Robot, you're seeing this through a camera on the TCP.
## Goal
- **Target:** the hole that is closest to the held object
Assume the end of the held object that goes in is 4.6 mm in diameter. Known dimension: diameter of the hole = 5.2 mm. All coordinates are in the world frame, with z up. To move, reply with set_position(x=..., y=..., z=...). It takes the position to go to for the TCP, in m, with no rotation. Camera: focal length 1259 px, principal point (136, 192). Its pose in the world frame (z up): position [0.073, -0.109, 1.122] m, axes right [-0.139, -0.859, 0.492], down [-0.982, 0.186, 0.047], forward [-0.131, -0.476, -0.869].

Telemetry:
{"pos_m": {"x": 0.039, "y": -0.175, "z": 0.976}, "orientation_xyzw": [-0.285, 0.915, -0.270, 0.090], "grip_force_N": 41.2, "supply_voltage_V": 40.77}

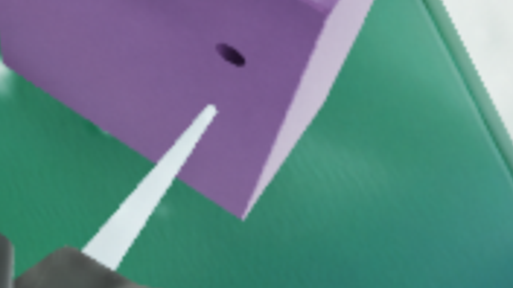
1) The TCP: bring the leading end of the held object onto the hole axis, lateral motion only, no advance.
set_position(x=0.039, y=-0.175, z=0.971)
